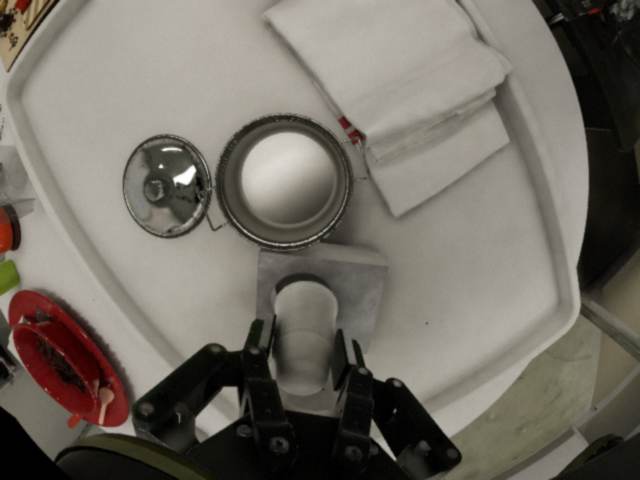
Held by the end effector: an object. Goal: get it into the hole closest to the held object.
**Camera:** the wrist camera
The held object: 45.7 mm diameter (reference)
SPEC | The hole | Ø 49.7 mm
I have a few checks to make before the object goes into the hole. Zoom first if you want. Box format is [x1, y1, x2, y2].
[180, 230, 380, 430]
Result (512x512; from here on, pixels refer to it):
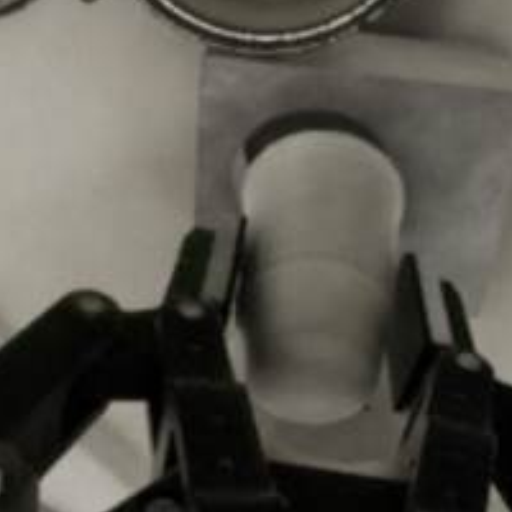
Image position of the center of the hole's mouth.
[313, 183]
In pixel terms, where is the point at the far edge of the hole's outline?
[309, 250]
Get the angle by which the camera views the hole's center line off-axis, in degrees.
29.3
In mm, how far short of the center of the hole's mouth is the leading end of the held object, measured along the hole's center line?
16.5 mm
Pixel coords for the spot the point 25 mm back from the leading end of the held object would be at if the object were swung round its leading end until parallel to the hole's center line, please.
[320, 247]
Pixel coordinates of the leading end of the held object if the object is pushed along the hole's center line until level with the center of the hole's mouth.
[324, 171]
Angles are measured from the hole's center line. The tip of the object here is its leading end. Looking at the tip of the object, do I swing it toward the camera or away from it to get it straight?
Away
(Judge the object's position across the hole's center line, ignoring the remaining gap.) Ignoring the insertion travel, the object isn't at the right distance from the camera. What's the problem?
It's too close to the camera.
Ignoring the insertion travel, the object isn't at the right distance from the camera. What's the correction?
Move it farther from the camera.
